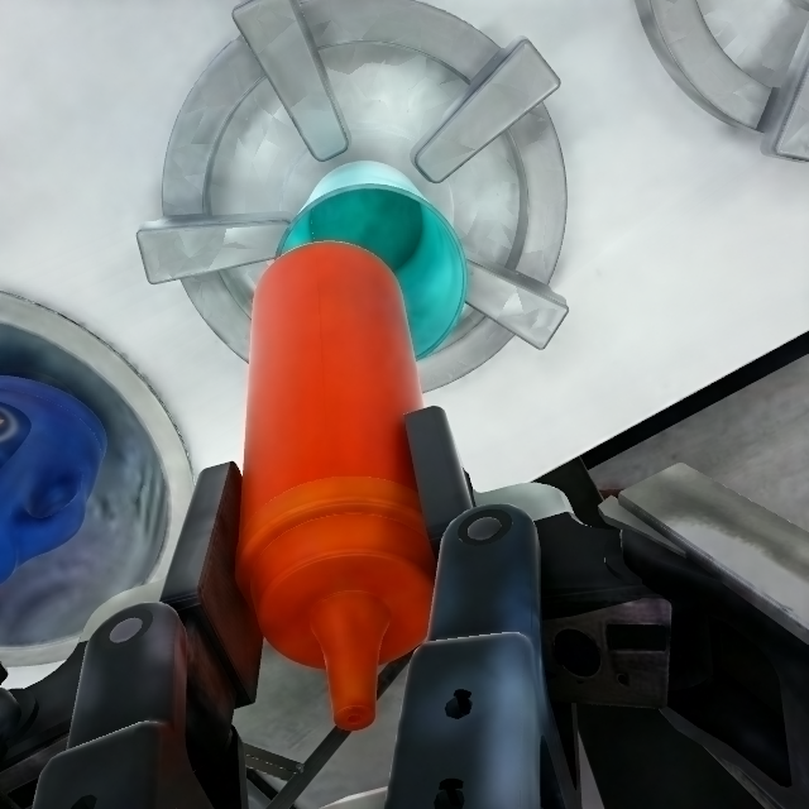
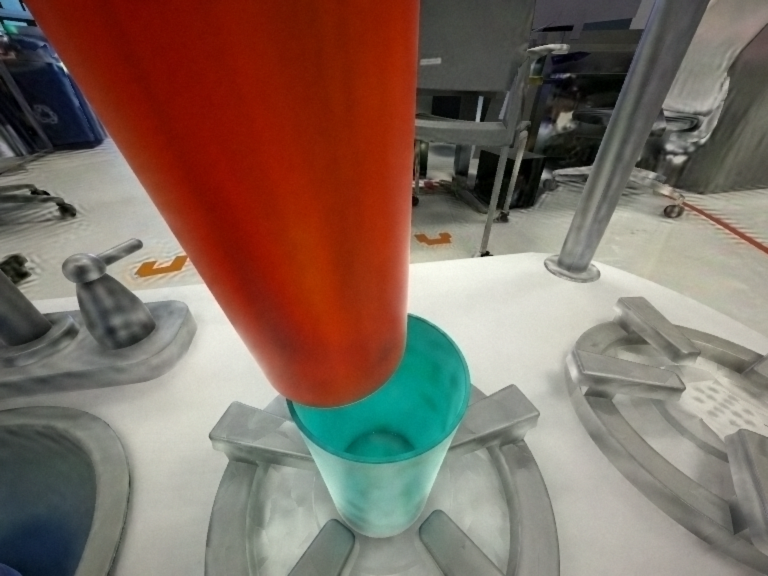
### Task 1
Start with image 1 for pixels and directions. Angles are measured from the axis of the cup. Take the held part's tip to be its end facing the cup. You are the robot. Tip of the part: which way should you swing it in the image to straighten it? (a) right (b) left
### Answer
a
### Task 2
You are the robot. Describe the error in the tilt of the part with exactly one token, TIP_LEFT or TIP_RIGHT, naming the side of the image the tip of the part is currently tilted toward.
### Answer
TIP_LEFT
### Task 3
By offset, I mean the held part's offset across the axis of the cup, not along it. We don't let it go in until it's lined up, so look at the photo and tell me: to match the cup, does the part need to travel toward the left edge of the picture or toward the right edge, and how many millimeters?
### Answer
Toward the right edge, 10.5 mm
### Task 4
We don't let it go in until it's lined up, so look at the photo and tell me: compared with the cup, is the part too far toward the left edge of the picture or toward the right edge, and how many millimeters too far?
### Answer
Toward the left edge, 10.5 mm
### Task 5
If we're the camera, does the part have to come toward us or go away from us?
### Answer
toward us
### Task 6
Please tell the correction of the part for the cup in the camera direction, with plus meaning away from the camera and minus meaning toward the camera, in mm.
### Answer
-3.0 mm
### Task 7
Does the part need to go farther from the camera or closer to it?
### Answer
Closer to the camera, by 3.0 mm.
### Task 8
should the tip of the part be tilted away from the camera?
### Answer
yes
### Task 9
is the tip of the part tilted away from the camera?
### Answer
no
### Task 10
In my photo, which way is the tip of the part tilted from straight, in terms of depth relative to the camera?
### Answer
Toward the camera
